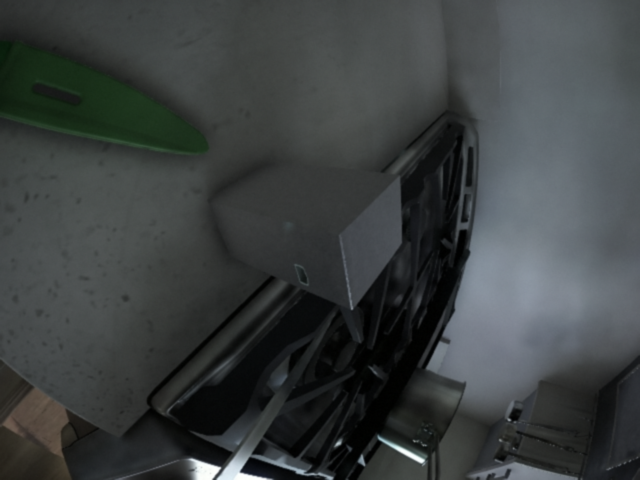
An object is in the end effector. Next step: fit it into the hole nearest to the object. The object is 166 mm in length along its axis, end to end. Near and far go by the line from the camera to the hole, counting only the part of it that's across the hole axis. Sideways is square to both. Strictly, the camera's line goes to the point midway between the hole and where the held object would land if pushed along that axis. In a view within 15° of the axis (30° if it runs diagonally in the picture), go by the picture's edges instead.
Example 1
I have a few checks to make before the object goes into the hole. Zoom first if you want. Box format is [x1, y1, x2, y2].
[270, 150, 520, 400]
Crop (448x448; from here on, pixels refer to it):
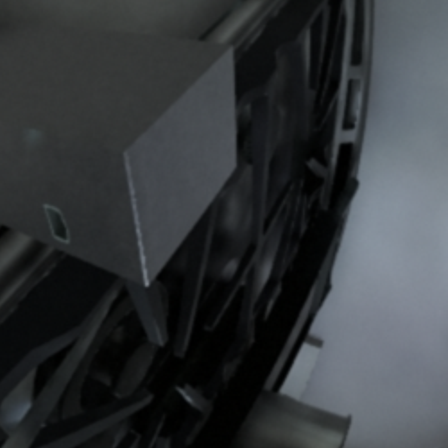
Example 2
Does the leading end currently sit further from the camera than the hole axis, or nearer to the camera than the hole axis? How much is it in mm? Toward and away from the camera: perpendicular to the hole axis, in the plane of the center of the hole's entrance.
Nearer, 19.4 mm
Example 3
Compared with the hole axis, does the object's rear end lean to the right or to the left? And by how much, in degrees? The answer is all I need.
Right, 8°
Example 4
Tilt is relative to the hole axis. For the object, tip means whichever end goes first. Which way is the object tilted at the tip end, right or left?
Left
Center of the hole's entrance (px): (58, 224)
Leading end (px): (116, 290)
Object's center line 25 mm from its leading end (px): (43, 409)
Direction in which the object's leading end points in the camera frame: [0.47, -0.62, 0.63]
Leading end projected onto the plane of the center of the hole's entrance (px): (153, 244)
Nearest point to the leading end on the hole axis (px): (21, 260)
